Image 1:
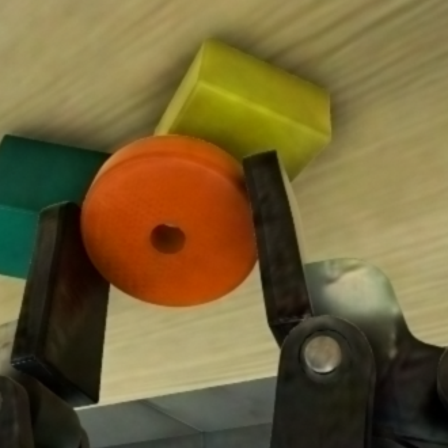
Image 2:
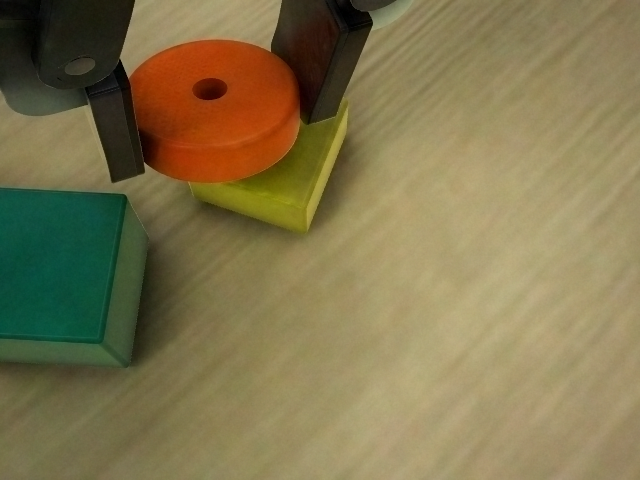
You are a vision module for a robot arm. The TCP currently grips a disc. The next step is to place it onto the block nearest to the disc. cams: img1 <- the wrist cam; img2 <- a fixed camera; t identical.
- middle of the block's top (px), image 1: (231, 160)
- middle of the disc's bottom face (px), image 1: (174, 211)
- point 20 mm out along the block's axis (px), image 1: (223, 231)
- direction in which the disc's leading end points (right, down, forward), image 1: [0.14, -0.50, 0.86]
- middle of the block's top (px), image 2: (267, 132)
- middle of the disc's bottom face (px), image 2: (215, 126)
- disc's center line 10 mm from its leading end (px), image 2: (210, 89)
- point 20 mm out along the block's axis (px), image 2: (261, 84)
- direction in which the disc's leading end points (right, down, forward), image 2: [-0.01, 0.65, 0.76]
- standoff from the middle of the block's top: 12 mm
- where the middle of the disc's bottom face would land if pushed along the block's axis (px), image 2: (222, 153)
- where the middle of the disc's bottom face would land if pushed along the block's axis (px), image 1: (182, 170)
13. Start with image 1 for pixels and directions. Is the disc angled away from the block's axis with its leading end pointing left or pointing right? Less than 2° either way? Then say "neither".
neither
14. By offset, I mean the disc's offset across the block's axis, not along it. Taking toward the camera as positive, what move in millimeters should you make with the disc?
6 mm
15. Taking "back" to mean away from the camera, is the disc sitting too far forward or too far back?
too far back
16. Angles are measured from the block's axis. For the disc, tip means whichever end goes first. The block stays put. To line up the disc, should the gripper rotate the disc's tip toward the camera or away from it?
Rotate the tip 19° toward the camera.
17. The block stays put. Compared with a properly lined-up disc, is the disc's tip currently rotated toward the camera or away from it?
The tip is rotated 19° away from the camera.
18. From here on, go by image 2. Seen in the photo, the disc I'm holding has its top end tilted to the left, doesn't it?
No
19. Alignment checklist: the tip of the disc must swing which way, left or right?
right
